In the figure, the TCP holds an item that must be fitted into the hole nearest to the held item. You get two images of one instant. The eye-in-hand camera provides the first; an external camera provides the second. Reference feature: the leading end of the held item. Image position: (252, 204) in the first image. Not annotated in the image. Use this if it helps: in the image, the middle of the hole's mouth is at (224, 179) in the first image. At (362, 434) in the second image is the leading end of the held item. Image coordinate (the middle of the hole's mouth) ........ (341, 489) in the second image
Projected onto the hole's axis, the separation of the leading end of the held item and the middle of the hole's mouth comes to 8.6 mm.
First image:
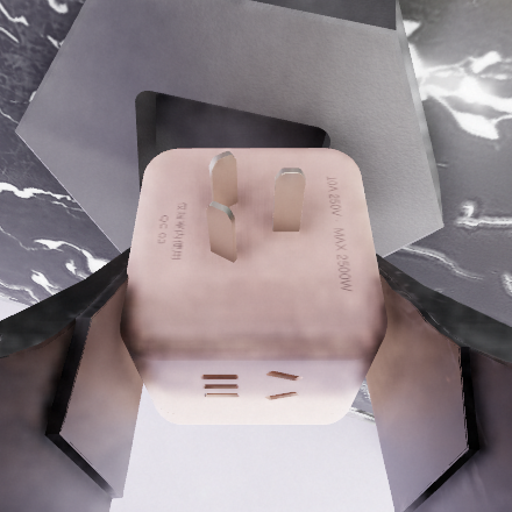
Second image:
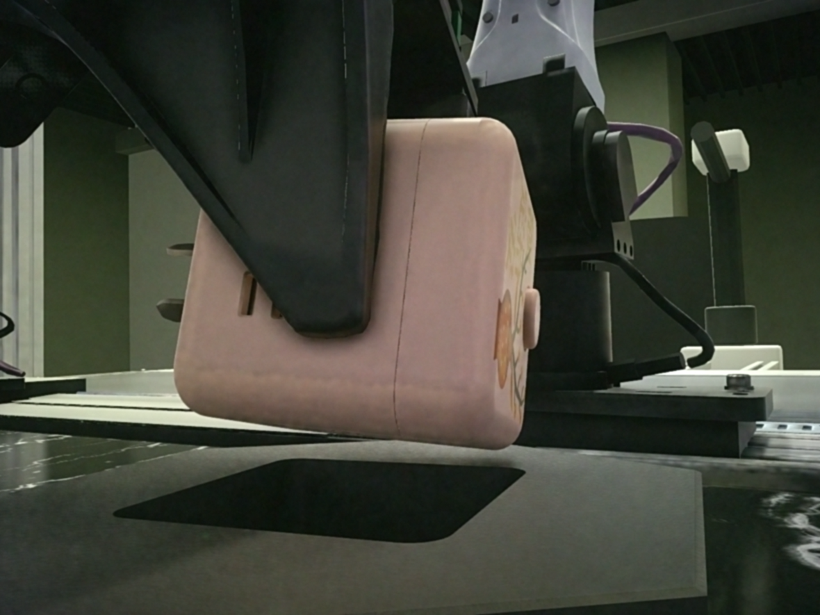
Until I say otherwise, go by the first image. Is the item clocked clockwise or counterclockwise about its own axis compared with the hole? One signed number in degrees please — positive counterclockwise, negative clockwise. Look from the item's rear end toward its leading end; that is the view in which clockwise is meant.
7

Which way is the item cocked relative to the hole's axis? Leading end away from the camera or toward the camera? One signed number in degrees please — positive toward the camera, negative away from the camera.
3

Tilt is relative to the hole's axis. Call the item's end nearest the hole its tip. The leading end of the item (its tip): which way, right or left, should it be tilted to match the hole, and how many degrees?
Right, 11°

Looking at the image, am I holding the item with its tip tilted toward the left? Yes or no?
Yes

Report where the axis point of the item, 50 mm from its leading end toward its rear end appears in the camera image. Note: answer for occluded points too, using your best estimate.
(252, 365)

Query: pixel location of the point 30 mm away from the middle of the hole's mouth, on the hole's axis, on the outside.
(201, 252)

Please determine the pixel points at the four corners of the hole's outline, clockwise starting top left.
(134, 87), (334, 130), (295, 252), (141, 216)

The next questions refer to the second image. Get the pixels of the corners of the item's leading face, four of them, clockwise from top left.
(175, 412), (476, 443), (512, 452), (288, 429)

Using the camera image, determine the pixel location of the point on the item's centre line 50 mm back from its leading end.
(390, 200)

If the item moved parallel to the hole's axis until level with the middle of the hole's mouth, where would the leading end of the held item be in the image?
(363, 478)

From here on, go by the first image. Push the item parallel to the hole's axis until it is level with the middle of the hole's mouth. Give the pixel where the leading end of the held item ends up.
(257, 185)

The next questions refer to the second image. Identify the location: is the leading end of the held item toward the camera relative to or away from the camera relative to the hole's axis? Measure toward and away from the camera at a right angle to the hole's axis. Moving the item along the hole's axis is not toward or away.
away

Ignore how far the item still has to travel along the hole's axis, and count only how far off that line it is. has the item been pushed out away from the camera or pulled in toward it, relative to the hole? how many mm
pushed out away from the camera, 10 mm

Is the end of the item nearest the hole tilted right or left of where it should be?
left
